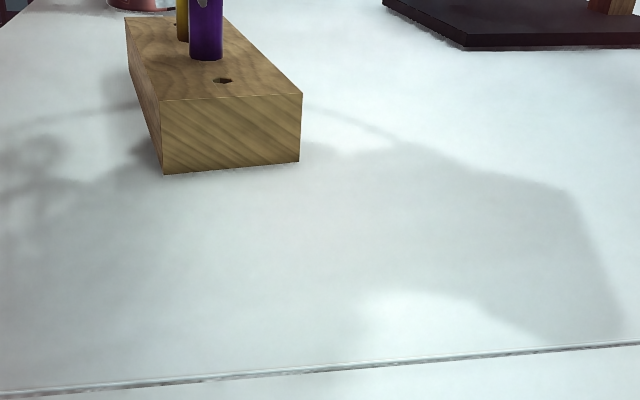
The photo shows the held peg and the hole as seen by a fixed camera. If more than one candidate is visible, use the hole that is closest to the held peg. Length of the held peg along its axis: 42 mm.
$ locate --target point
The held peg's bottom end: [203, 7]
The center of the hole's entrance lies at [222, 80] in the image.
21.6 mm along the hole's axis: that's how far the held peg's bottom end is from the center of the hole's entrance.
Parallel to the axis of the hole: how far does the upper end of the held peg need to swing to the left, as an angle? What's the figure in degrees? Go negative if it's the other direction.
-9

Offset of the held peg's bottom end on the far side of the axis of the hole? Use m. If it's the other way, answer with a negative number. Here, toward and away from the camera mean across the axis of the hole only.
0.0046

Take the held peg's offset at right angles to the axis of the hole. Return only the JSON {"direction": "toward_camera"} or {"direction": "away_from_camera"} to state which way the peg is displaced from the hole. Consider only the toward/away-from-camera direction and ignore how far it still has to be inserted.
{"direction": "away_from_camera"}

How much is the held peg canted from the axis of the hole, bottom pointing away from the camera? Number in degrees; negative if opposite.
5
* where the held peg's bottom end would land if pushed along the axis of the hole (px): [205, 75]
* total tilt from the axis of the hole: 10°
